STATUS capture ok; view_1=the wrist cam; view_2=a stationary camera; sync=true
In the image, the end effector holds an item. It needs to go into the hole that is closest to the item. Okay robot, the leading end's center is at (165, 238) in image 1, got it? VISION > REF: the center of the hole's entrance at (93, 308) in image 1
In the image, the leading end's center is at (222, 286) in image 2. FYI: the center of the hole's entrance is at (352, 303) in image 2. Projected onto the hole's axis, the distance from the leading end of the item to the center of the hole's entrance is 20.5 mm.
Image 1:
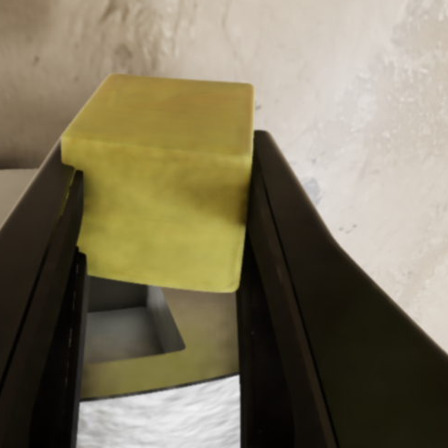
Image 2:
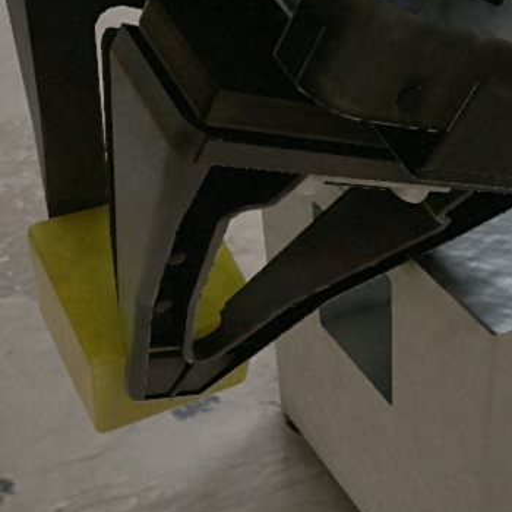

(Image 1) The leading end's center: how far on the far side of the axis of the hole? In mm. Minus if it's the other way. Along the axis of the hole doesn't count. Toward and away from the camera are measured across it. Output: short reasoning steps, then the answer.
Image 1: leading end at (165, 238), hole at (93, 308)
Image 2: leading end at (222, 286), hole at (352, 303)
Let g be the gap along the axis, d the offset away from image 1's camera, and s the offset to the right in image 1
s ≈ 14.6 mm
In image 1 it looks 13.9 mm out along the axis: 0.69 g + 0.72 d - 0.06 s = 13.9
In image 2 it looks 22.6 mm out along the axis: 0.93 g + 0.28 d + 0.22 s = 22.6
Solving: g = 20.6 mm, d = 0.8 mm
So: 0.8

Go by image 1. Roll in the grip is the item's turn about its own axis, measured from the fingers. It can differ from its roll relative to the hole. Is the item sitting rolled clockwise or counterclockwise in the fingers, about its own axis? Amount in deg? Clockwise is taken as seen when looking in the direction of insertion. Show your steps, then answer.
Across its leading end, its midline runs from (91, 228) to (242, 245)
Square in the fingers, that would run from (89, 235) to (242, 237)
So it's rolled about 10° clockwise
So: Clockwise, 10°

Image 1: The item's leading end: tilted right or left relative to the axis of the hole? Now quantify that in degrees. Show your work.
Leading end at (165, 238)
20 mm back along its center line: (168, 154)
If it were straight, that would be at (169, 154)
The difference has a component of 1.7 px left
At about 5.54 px/mm, that's 1.7 / 5.54 = 0.3 mm
Its tail end leans asin(0.3 / 20) = 1° that way, so its leading end points right
So: Right, 1°

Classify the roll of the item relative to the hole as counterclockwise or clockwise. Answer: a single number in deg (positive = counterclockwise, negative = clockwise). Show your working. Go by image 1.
Across its leading end, its midline runs from (91, 228) to (242, 245)
Matched to the hole, that would run from (89, 247) to (237, 226)
So it's rolled about 25° clockwise
So: -25

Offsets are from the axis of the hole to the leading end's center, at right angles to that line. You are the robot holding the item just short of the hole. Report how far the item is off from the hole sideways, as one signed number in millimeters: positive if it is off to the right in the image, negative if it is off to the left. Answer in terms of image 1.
+14.6 mm

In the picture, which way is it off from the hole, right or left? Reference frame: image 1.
right

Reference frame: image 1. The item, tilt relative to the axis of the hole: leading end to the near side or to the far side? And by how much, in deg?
0°

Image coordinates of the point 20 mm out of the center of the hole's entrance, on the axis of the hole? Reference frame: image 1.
(90, 241)

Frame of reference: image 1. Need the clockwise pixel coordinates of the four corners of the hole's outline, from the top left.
(14, 267), (148, 257), (187, 349), (22, 368)

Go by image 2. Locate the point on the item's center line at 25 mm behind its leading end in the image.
(90, 326)

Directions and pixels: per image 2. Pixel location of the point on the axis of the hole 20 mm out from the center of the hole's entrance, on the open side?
(256, 334)

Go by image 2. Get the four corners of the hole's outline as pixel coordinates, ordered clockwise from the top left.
(311, 198), (391, 279), (392, 407), (319, 323)

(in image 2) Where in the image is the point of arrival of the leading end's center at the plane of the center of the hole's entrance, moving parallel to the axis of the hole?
(318, 258)

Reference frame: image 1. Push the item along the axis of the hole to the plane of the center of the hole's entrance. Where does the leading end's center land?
(162, 307)

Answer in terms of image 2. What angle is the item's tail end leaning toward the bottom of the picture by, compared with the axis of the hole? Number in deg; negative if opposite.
1
